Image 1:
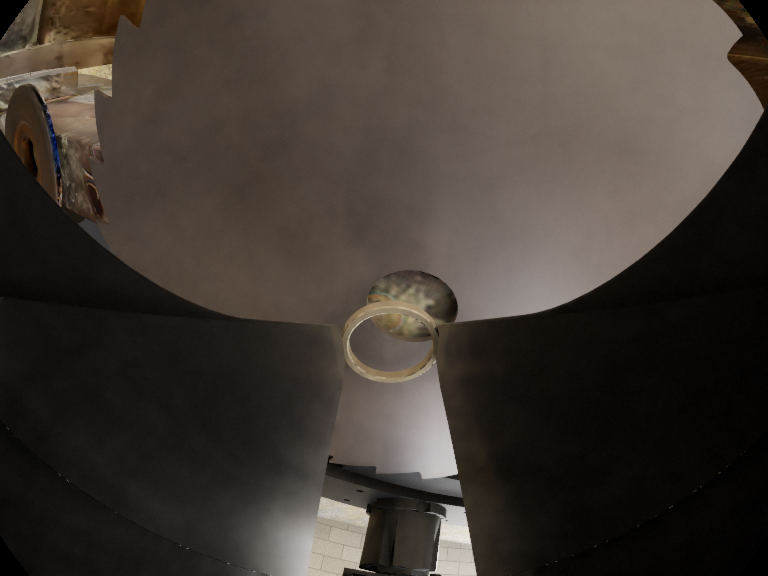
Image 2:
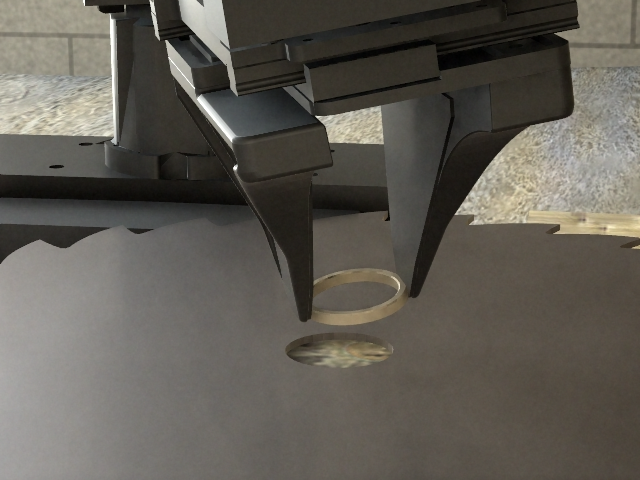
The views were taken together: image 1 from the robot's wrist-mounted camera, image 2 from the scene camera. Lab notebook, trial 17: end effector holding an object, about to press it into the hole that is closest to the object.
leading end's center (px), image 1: [390, 341]
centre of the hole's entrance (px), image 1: [411, 309]
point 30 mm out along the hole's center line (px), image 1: [401, 380]
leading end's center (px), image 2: [354, 301]
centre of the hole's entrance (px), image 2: [339, 349]
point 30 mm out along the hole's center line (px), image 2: [338, 247]
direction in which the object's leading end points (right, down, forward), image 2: [0.13, 0.91, 0.39]
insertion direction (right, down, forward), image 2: [0.01, 0.96, 0.27]
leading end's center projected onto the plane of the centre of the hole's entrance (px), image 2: [355, 344]
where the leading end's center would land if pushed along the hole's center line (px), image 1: [395, 315]

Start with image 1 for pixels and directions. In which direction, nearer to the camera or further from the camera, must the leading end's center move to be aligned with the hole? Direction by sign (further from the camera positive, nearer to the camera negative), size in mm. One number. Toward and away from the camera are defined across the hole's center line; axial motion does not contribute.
-3.8

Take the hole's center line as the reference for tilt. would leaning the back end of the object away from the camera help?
yes
